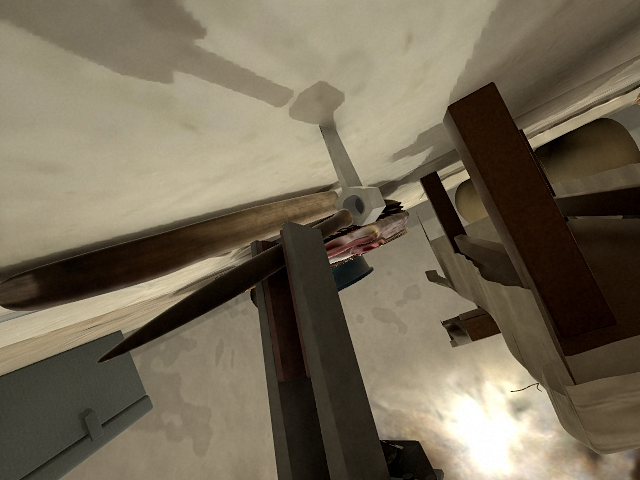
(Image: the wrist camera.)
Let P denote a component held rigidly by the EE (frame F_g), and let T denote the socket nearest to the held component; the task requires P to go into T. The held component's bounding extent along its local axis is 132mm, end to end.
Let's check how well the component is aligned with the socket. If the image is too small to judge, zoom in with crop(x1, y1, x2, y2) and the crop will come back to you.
crop(290, 160, 390, 260)
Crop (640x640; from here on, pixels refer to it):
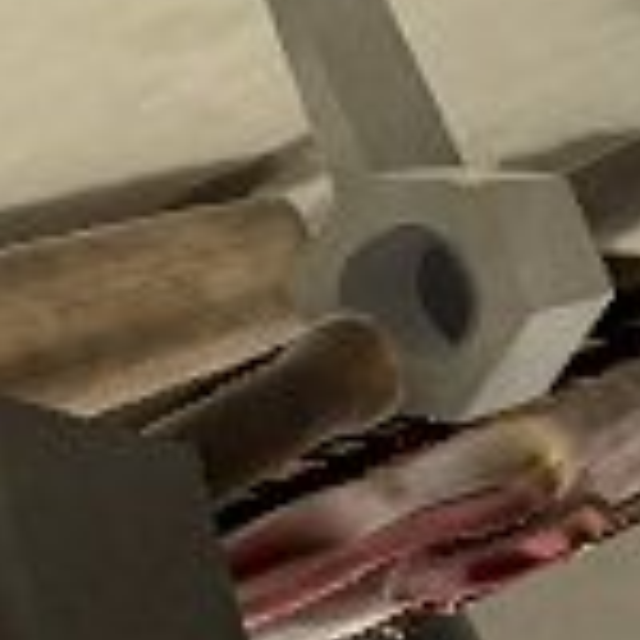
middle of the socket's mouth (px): (404, 297)
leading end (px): (352, 369)
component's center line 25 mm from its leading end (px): (232, 440)
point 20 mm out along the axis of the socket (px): (306, 317)
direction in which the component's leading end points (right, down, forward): [0.47, -0.30, 0.83]
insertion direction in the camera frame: [0.53, -0.18, 0.83]
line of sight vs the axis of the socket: 26°
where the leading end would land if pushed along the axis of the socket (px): (387, 360)
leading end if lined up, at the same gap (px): (369, 304)
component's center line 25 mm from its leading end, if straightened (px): (215, 405)
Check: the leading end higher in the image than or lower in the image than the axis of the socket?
lower
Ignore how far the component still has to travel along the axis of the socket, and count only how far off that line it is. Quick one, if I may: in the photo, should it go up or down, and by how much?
Up, 5.6 mm
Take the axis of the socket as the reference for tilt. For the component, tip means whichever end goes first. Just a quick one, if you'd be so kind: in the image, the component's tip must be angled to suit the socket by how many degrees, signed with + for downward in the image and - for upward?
+7°
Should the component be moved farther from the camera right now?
No
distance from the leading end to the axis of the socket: 6.4 mm
